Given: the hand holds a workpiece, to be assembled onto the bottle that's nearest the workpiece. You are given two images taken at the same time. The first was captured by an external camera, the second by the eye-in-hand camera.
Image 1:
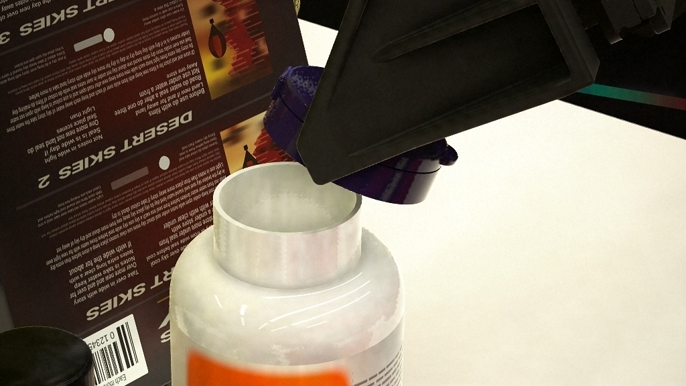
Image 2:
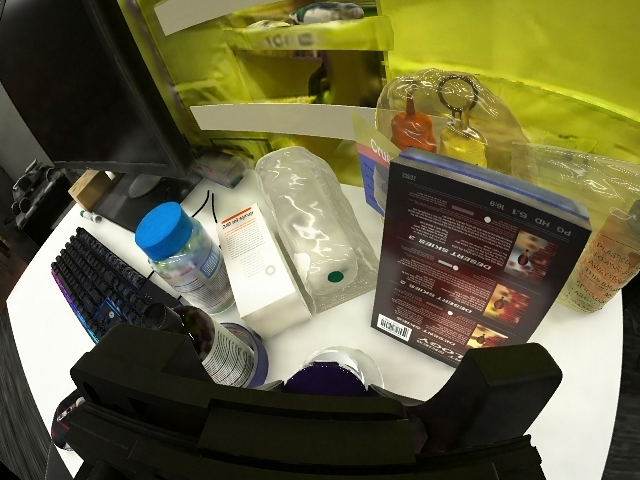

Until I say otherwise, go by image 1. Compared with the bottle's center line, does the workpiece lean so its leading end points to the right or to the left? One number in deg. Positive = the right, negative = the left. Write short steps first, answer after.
Leading end at (345, 156)
10 mm back along its center line: (362, 123)
If it were straight, that would be at (346, 122)
The difference has a component of 15.9 px to the right
At about 3.88 px/mm, that's 15.9 / 3.88 = 4.1 mm
Its back end leans asin(4.1 / 10) = 24° that way, so its leading end points to the left
Final answer: -24

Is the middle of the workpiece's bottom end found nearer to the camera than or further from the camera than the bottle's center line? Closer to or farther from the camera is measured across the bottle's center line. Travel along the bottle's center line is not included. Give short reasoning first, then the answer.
Image 1: leading end at (345, 156), bottle at (287, 197)
Image 2: leading end at (324, 400), bottle at (329, 379)
Let g be the gap along the axis, d the offset away from image 1's camera, and s the offset to the right in image 1
s ≈ 15.1 mm
In image 1 it looks 10.8 mm out along the axis: 0.87 g + 0.49 d - 0.01 s = 10.8
In image 2 it looks -10.4 mm across the axis (right is positive): 0.83 d - 0.56 s = -10.4
Solving: g = 13.9 mm, d = -2.3 mm
Final answer: nearer

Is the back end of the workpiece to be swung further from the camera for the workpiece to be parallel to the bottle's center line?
no
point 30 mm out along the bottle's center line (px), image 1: (287, 95)
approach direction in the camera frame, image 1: [-0.02, 0.87, 0.49]
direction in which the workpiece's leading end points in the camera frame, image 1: [-0.42, 0.84, 0.33]
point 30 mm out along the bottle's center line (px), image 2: (318, 368)
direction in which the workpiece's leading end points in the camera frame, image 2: [0.03, 0.27, 0.96]
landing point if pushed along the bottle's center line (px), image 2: (329, 403)
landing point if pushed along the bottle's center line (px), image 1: (344, 202)
